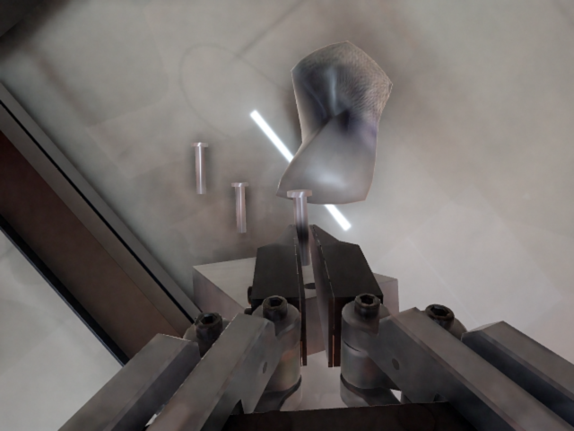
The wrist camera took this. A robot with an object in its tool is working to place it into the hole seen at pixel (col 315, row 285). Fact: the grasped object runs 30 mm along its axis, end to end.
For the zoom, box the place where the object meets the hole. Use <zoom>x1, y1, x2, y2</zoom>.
<zoom>260, 180, 380, 300</zoom>
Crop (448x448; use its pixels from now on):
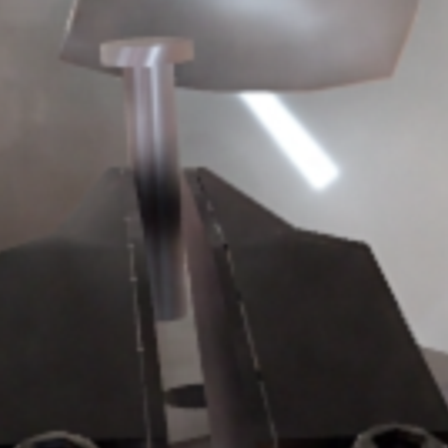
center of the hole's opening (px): (205, 395)
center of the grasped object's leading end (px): (163, 314)
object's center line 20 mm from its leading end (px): (152, 134)
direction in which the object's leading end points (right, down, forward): [0.07, 0.98, 0.16]
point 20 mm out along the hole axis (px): (194, 201)
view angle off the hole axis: 74.8°
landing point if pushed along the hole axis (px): (167, 374)
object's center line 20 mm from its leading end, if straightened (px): (153, 132)

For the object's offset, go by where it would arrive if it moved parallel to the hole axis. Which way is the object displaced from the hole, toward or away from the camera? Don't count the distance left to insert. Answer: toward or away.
away

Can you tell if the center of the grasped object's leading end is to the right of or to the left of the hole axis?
left

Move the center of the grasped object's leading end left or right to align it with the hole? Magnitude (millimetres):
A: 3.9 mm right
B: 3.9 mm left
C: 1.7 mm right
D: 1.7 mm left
A
